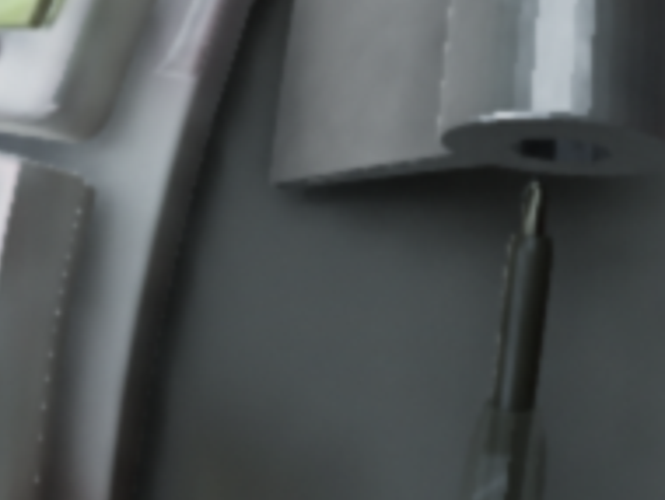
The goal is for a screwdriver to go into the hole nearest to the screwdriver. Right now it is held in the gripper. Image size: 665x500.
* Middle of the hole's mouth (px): (560, 151)
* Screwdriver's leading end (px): (539, 169)
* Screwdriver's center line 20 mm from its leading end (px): (521, 329)
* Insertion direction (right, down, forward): [0.08, -1.00, -0.05]
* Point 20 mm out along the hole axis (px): (549, 305)
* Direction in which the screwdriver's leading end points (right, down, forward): [0.10, -0.97, -0.24]
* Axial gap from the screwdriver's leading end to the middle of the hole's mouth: 3.7 mm
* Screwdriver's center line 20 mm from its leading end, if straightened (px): (526, 334)
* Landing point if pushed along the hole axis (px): (541, 139)
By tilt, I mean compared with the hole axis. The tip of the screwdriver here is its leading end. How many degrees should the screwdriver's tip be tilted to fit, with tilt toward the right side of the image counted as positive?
-2°
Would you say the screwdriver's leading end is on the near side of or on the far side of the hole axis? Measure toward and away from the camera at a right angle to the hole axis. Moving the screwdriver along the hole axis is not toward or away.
Near side
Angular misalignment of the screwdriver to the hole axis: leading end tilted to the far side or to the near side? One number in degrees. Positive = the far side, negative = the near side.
-11
